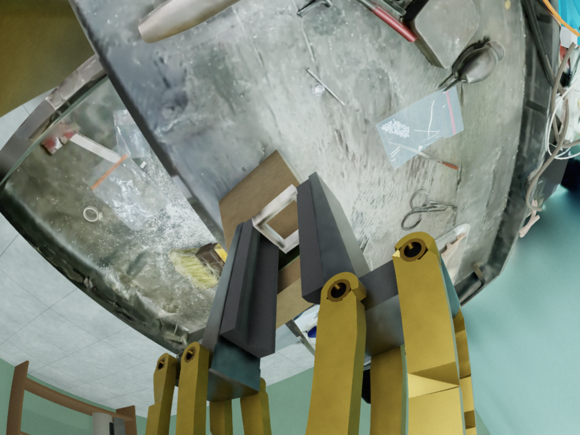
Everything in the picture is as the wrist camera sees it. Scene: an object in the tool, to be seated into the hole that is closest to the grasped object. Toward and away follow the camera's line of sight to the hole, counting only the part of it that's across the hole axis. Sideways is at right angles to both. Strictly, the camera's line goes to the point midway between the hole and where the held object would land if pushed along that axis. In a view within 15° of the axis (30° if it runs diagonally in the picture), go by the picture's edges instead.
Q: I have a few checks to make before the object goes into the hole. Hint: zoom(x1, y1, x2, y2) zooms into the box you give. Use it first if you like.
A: zoom(250, 150, 400, 300)
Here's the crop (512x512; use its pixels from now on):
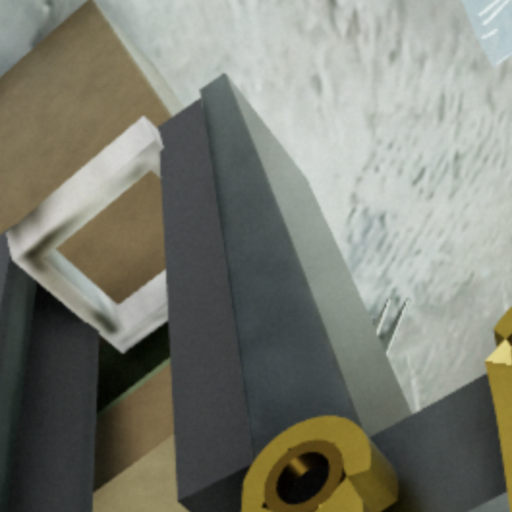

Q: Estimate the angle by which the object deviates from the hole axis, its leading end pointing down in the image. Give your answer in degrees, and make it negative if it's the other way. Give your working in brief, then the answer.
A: Leading end at (186, 289)
20 mm back along its center line: (106, 223)
If it were straight, that would be at (109, 222)
The difference has a component of 2.6 px down in the image
At about 7.07 px/mm, that's 2.6 / 7.07 = 0.4 mm
Its back end leans asin(0.4 / 20) = 1° that way, so its leading end points up in the image
=> -1

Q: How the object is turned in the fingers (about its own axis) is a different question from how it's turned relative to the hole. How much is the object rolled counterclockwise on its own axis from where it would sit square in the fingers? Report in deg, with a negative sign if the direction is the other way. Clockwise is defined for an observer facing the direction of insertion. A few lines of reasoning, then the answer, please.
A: Across its leading end, its midline runs from (118, 340) to (258, 236)
Square in the fingers, that would run from (116, 333) to (260, 243)
So it's rolled about 6° counterclockwise
=> 6

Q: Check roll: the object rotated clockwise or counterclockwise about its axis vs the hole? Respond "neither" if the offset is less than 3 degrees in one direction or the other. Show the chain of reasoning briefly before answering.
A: Across its leading end, its midline runs from (118, 340) to (258, 236)
Matched to the hole, that would run from (120, 344) to (255, 232)
So it's rolled about 4° clockwise
=> Clockwise

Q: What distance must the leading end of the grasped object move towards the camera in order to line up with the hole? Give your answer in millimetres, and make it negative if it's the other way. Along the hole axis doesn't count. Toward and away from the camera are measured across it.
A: -0.7

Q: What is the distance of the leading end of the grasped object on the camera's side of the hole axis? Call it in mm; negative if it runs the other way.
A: 0.7

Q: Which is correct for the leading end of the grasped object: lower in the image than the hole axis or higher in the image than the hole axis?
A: Higher

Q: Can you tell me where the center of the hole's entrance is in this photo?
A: (131, 357)

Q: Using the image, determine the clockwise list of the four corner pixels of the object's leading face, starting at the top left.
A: (114, 327), (251, 224), (264, 248), (122, 353)

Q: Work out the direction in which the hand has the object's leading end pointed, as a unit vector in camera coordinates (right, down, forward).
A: [0.60, 0.51, 0.62]

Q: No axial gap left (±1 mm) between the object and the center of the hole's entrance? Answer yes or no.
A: Yes

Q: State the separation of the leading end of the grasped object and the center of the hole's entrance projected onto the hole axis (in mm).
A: 0.5

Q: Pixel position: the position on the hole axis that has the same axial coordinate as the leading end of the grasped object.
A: (129, 356)

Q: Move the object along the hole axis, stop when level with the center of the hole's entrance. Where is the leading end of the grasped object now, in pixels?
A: (188, 291)
